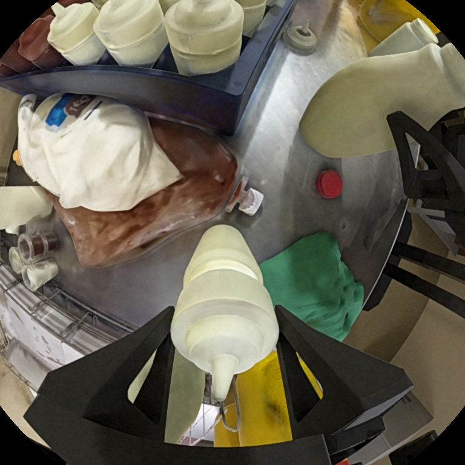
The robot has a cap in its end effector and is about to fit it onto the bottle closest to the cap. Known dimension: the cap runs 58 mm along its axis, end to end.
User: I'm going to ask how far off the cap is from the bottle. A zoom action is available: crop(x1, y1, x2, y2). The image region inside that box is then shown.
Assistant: crop(120, 210, 360, 450)
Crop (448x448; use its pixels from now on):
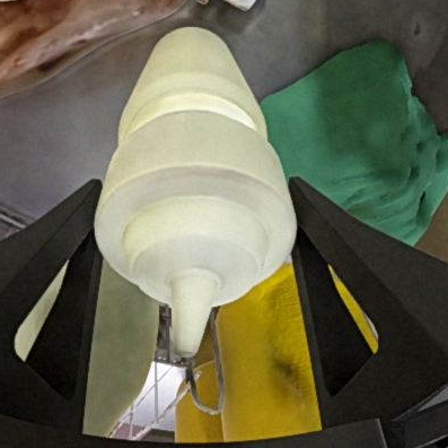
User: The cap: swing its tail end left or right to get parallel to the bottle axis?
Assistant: Right
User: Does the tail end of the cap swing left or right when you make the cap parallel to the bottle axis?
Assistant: Right
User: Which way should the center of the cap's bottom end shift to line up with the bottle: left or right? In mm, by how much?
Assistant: Left, 0.5 mm
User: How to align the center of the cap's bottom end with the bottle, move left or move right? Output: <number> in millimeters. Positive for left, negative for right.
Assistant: 0.5
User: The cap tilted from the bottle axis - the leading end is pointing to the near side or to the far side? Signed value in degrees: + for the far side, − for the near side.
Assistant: -7
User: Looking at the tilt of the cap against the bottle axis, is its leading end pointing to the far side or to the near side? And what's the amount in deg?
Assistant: Near side, 7°
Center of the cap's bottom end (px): (195, 188)
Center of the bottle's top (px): (193, 180)
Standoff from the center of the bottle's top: 4.4 mm
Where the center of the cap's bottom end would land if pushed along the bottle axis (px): (195, 181)
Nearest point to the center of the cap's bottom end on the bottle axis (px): (194, 188)
